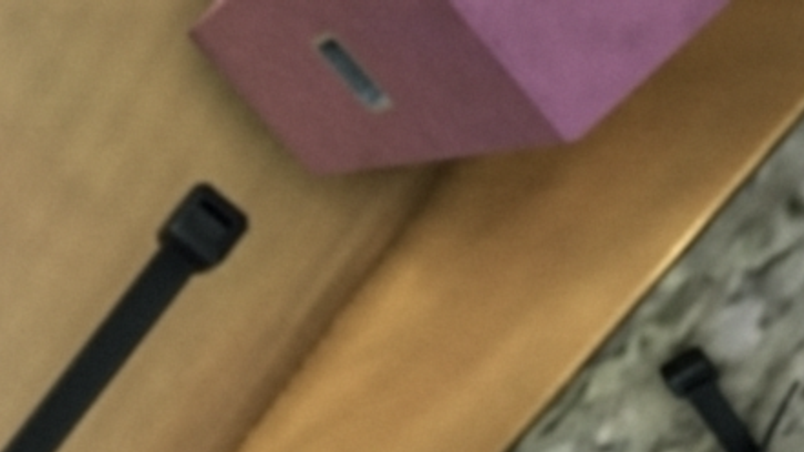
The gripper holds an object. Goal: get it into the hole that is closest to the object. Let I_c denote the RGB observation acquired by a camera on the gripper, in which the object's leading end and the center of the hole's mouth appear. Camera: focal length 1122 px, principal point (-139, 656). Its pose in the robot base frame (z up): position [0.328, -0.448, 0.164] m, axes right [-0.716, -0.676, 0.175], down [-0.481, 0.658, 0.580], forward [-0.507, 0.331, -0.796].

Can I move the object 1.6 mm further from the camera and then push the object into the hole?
No. Swing the object's rear end 4° to the left and 11° further from the camera, pivoting on its leading end. Turn it 4° clockwise, as seen from its rear end. Then make that move, and slide it straight in.
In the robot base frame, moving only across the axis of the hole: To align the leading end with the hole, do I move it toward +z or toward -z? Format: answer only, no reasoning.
-z
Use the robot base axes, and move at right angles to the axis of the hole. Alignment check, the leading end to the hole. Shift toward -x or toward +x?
-x
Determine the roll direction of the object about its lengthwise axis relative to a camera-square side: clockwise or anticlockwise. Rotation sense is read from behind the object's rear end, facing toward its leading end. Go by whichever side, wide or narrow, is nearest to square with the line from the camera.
clockwise
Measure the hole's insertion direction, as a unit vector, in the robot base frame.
[0.00, -1.00, 0.00]
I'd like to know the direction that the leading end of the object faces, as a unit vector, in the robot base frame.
[-0.02, -0.98, -0.20]
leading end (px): (223, 202)
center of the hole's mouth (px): (351, 73)
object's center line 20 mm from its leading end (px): (95, 352)
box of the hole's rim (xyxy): [314, 36, 390, 108]
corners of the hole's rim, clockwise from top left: (314, 46), (333, 36), (390, 101), (368, 108)
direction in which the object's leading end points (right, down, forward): [0.64, -0.75, -0.16]
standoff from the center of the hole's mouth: 16.8 mm
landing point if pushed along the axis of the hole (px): (354, 69)
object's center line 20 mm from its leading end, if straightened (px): (82, 344)
